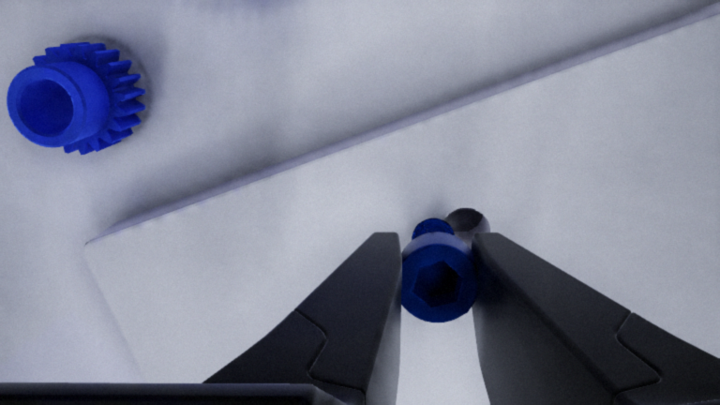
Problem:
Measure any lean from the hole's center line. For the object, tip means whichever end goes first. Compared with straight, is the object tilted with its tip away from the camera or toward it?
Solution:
It's tilted with its tip away from the camera.

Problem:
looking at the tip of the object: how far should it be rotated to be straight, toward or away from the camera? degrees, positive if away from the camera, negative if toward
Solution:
-3.7°

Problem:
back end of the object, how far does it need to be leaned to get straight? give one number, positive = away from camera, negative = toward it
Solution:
+3.7°

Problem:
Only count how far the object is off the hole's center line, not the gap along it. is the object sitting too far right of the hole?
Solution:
no
